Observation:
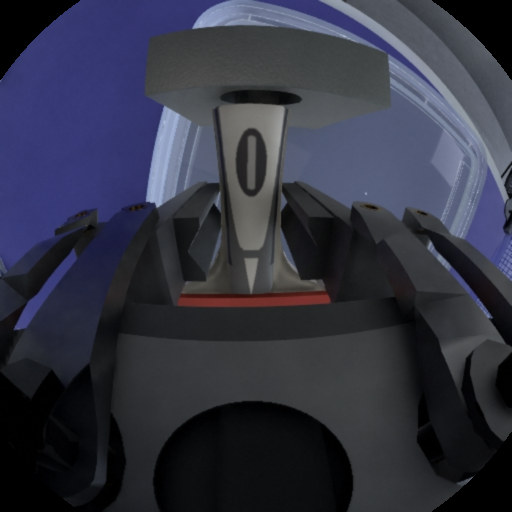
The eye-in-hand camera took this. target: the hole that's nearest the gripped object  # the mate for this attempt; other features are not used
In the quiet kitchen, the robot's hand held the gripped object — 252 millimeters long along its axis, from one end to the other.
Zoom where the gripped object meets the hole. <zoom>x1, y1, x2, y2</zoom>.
<zoom>150, 70, 460, 380</zoom>
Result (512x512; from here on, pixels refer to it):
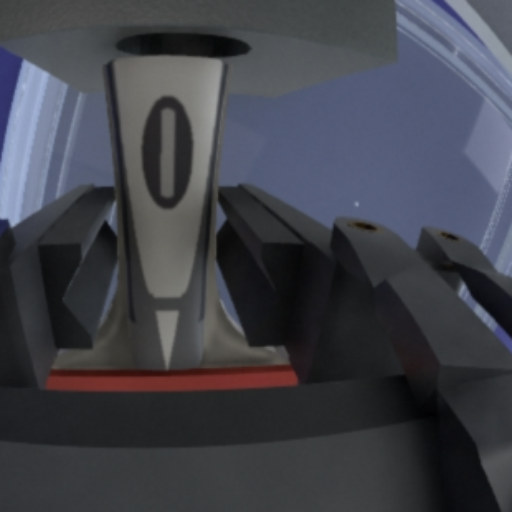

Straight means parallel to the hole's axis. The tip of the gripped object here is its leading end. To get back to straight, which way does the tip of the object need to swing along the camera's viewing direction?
Away from the camera

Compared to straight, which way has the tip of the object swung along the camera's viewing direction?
Toward the camera

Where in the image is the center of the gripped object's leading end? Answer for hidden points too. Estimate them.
[167, 62]

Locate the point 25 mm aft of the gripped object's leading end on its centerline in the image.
[166, 148]

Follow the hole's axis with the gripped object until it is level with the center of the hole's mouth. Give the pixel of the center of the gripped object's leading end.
[167, 48]

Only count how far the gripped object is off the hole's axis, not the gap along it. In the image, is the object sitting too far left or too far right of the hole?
Left

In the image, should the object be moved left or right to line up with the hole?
Right

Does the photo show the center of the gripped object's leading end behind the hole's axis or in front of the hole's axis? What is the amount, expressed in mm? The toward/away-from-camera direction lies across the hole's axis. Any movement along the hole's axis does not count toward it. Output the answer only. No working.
2.4 mm behind

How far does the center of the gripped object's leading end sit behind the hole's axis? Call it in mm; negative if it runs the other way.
2.4

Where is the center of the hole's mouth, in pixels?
[183, 46]

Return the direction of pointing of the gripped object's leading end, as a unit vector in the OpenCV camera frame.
[0.01, -0.87, -0.50]
